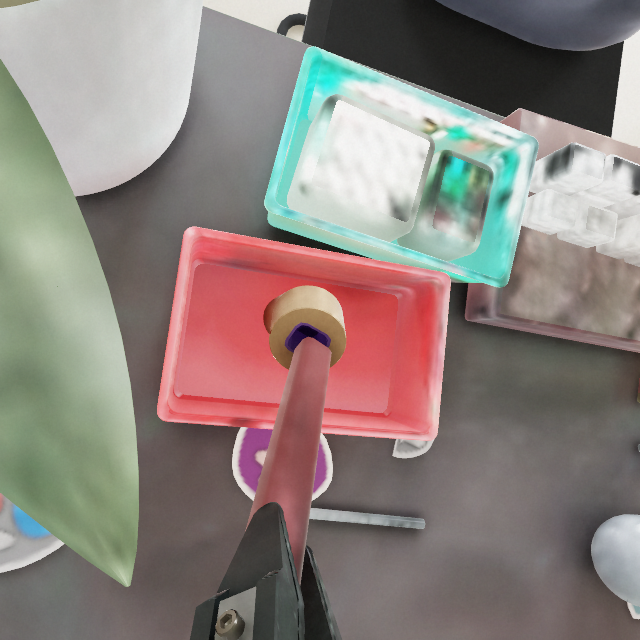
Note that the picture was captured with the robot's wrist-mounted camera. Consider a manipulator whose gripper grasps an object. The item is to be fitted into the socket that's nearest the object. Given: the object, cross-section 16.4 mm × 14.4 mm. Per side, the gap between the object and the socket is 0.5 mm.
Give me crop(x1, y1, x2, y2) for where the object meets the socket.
crop(240, 300, 380, 440)
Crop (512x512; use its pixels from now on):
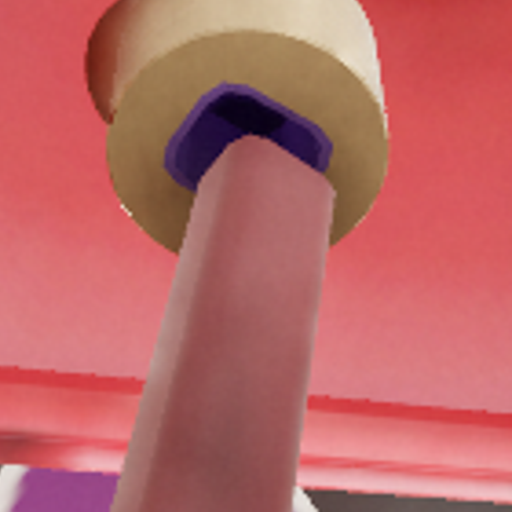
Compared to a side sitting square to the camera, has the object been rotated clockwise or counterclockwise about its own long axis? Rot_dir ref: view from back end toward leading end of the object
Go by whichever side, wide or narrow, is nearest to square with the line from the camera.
Clockwise
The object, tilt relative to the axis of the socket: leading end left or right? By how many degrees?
7° right
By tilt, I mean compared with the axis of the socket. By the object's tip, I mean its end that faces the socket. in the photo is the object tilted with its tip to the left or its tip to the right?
right
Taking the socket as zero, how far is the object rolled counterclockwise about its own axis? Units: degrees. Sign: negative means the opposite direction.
-2
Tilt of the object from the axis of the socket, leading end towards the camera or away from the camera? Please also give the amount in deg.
1° away
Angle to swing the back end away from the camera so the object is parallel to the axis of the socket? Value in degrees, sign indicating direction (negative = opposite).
+1
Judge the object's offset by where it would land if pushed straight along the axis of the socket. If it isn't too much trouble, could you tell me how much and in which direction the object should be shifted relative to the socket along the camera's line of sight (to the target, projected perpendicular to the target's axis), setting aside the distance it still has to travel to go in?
4.5 mm toward the camera
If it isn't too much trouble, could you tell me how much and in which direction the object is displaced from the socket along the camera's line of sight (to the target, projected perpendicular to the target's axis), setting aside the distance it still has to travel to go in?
4.5 mm away from the camera
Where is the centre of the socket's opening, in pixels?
[247, 155]
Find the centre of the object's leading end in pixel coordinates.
[265, 194]
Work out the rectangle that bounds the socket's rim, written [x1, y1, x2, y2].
[174, 93, 322, 214]
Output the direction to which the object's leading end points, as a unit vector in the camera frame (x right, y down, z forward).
[0.09, -0.45, 0.89]
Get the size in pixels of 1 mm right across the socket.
7.5
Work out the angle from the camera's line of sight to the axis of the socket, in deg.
30
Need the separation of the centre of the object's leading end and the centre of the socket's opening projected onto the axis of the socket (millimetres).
2.8
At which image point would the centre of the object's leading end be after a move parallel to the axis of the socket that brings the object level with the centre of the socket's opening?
[265, 183]
